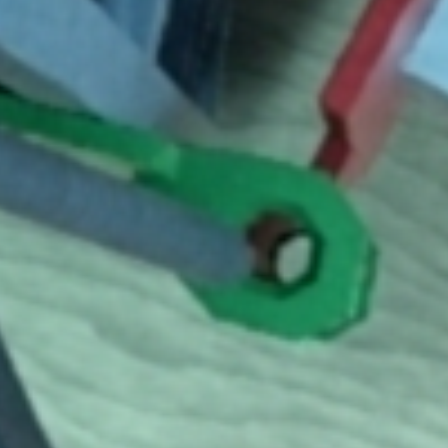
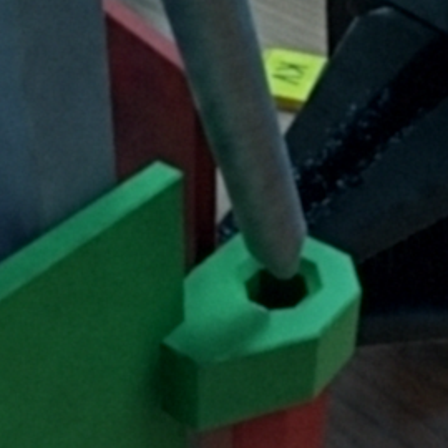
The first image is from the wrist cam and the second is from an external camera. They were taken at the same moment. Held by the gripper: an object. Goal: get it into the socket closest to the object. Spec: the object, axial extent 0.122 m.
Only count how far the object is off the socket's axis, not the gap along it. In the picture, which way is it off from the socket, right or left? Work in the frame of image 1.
left
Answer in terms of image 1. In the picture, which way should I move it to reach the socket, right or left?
right
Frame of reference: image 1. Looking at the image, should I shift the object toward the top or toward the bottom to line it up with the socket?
Shift it toward the top of the image.
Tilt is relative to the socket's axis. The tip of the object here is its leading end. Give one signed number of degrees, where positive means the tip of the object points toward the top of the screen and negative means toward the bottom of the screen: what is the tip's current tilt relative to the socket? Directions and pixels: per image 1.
-7
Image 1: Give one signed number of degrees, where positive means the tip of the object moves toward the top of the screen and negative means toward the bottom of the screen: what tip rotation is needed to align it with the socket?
7
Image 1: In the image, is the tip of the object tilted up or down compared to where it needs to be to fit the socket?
down
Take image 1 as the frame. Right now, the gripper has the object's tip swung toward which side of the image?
Right
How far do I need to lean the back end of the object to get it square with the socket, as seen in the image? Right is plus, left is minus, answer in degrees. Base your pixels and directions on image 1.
17°
